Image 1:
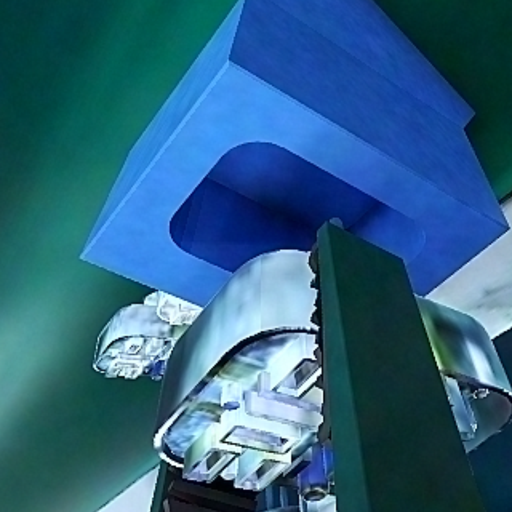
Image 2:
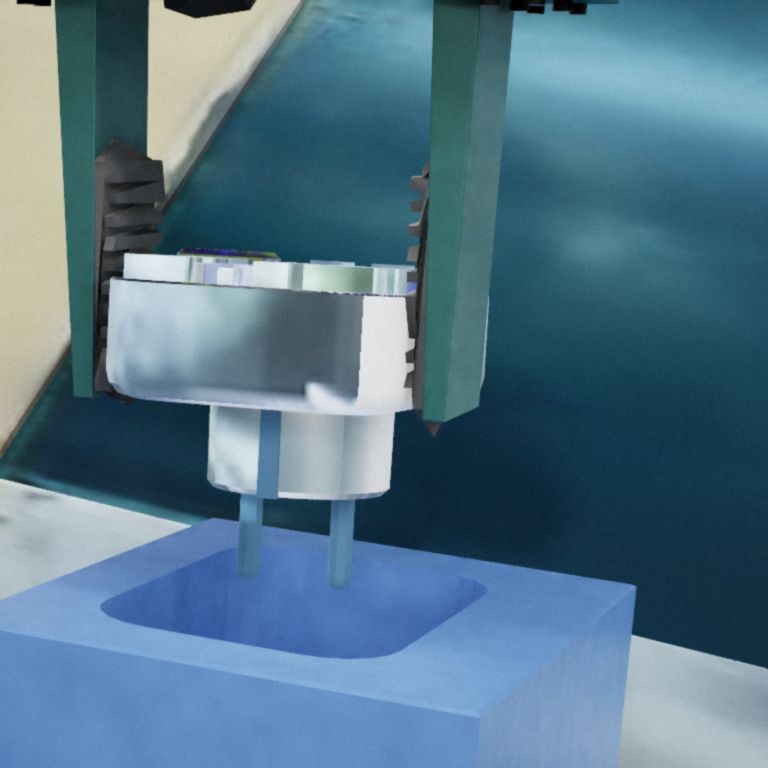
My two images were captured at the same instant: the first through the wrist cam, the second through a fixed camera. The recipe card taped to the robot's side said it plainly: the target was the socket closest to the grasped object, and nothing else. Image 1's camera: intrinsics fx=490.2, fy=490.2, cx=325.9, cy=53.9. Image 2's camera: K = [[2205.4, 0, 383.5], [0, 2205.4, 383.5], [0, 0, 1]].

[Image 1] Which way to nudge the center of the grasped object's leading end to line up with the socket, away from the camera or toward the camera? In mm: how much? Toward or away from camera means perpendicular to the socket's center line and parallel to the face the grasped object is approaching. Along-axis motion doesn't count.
away, 0.4 mm
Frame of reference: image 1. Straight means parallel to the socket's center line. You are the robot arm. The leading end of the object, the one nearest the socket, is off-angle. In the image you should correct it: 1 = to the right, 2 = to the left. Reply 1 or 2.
1
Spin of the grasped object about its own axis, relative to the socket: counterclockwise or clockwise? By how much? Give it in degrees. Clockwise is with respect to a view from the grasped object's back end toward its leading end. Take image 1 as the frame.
counterclockwise, 1.8 deg
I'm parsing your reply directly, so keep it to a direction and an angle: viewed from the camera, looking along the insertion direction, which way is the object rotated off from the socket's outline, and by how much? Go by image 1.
counterclockwise 1.8°
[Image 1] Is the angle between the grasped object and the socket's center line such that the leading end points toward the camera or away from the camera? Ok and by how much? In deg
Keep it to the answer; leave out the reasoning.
away, 0.5 deg
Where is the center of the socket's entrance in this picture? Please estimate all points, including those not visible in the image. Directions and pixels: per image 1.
[299, 236]
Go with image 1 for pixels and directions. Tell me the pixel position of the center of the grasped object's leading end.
[318, 237]
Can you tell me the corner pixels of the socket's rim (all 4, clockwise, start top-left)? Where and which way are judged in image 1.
[246, 126], [441, 235], [340, 320], [153, 238]
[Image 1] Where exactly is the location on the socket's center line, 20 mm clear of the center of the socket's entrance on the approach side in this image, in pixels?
[299, 287]
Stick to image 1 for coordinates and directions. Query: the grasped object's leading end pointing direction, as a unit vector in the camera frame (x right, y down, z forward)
[-0.12, -0.46, 0.88]
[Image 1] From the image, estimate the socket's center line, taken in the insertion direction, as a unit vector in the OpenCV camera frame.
[-0.04, -0.47, 0.88]
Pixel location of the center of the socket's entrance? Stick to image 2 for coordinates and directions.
[303, 597]
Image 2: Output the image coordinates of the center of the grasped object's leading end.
[292, 584]
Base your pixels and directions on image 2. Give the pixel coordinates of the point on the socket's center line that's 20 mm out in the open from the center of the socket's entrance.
[312, 496]
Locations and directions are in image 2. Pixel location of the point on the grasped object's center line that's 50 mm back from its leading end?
[306, 332]
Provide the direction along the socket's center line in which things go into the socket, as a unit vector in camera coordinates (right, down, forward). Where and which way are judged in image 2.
[-0.09, 0.99, 0.13]
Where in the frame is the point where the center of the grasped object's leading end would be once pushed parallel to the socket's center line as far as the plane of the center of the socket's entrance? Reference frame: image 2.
[292, 588]
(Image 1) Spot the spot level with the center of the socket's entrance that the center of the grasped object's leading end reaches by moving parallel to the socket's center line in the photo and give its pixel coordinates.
[318, 235]
